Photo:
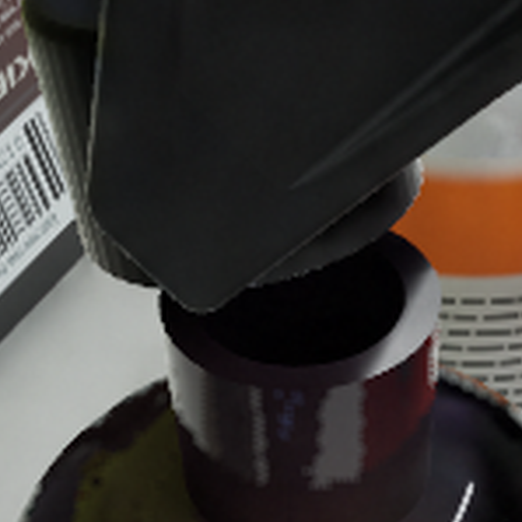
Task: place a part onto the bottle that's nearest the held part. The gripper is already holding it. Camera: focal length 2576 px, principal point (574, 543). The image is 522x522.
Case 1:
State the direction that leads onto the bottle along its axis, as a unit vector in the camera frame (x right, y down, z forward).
[-0.03, 0.71, 0.70]

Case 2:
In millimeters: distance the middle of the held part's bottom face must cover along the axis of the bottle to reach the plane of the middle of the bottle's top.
6.7 mm

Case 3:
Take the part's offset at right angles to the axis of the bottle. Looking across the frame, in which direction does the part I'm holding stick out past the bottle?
To the left.

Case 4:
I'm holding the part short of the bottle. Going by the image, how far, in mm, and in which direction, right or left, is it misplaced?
3.3 mm, left

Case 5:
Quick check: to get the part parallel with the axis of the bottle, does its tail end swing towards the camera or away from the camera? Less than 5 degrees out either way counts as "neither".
towards

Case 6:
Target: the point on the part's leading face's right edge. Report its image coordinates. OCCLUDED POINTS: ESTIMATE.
(425, 172)

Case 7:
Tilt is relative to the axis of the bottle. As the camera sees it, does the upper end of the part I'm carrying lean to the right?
No

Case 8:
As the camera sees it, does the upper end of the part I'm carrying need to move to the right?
Yes

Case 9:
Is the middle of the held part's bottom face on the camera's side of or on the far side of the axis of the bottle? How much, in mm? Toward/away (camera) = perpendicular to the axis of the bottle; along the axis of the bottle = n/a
3.0 mm to the far side

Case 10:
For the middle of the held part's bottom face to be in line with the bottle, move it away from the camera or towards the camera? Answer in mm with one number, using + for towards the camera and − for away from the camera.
3.0

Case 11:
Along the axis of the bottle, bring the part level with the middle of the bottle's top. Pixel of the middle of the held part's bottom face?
(258, 274)

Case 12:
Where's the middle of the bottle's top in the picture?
(300, 296)

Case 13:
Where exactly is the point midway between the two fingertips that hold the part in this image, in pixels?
(111, 186)

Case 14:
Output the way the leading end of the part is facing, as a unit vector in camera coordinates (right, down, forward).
[0.15, 0.81, 0.57]

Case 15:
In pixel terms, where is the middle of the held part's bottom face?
(253, 206)

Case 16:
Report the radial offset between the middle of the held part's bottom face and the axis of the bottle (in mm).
4.5
